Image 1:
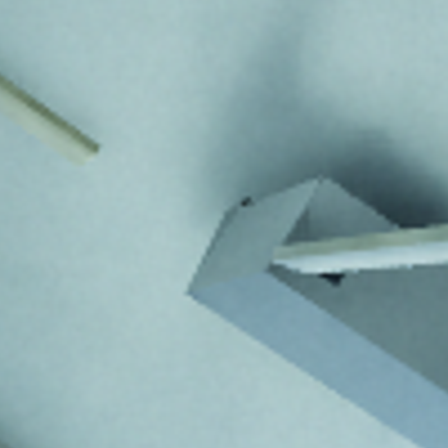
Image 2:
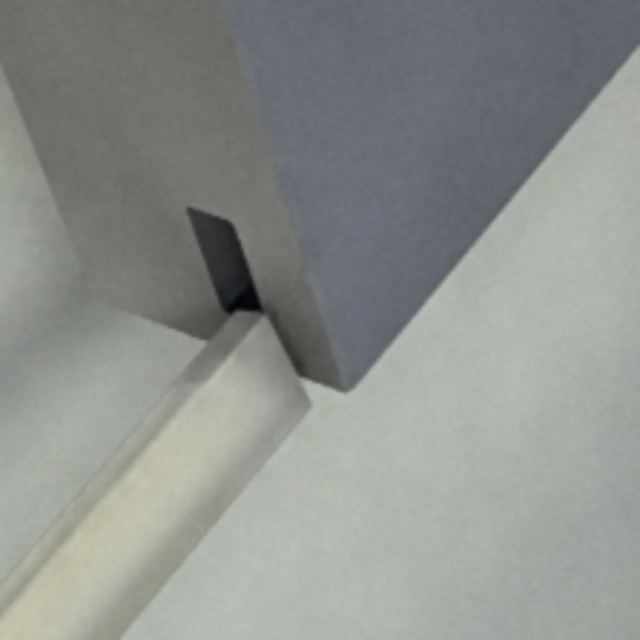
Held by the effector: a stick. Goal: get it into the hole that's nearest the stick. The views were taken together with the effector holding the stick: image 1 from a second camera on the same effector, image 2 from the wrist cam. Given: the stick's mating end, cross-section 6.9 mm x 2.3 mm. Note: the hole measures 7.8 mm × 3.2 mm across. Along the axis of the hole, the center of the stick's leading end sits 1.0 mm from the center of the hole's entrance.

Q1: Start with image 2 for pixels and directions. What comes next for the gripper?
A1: Tilt the stick's tail end 4° away from the viewer, pivoting on its leading end. Twist it 14° clockwise, as seen from its tail end. Move the stick 0.0049 m to the left and 0.0022 m toward the viewer. Then slide it straight in.
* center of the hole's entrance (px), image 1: x=322, y=264
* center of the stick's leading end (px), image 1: x=291, y=260
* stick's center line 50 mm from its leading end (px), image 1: x=430, y=247
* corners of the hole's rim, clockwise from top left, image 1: x=307, y=242, x=347, y=269, x=337, y=287, x=296, y=259
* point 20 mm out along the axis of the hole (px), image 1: x=369, y=252
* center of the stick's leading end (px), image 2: x=274, y=358
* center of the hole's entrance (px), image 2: x=227, y=267
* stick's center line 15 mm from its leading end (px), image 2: x=104, y=553
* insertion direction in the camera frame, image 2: [0.60, -0.72, 0.36]
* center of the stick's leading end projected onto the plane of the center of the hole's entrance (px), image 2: x=285, y=345
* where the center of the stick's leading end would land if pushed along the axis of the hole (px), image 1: x=289, y=260
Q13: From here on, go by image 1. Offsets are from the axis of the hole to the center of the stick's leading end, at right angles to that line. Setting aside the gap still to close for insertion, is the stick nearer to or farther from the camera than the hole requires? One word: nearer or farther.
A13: nearer
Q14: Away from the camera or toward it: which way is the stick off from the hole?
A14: toward
